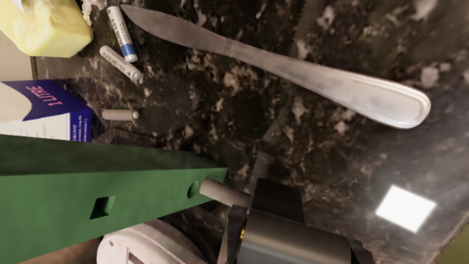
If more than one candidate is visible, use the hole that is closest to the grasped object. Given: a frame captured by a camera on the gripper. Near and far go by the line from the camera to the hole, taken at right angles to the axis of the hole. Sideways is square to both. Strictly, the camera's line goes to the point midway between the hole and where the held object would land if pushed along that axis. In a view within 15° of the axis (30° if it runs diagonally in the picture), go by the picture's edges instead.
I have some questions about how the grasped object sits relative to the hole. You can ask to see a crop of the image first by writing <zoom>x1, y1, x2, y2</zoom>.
<zoom>170, 140, 270, 240</zoom>
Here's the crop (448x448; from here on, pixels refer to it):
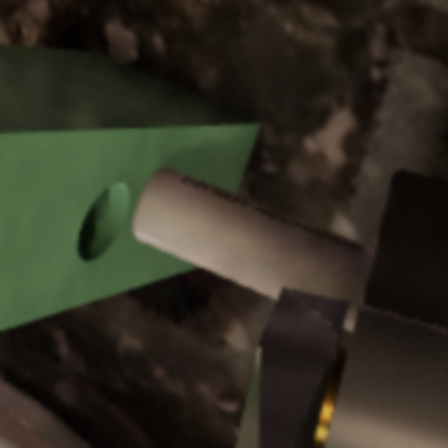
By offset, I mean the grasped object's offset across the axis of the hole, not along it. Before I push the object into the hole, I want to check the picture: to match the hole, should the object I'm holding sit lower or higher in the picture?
lower
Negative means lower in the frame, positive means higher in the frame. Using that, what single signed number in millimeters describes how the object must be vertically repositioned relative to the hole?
-5.0 mm
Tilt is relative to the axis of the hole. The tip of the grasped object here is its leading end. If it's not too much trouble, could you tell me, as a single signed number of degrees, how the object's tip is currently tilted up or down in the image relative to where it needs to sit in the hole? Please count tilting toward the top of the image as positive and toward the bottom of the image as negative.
-3°
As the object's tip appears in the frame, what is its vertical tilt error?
Tip tilted down
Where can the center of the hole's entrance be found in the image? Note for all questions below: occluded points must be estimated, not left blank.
(104,222)
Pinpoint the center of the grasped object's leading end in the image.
(150,201)
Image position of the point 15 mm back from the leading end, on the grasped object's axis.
(247,242)
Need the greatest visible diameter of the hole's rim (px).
86
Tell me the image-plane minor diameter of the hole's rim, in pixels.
37
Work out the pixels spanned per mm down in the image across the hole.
7.7
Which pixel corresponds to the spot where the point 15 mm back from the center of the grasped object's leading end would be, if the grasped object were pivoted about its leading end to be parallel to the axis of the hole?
(244,247)
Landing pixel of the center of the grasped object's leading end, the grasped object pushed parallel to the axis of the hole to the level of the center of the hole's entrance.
(120,187)
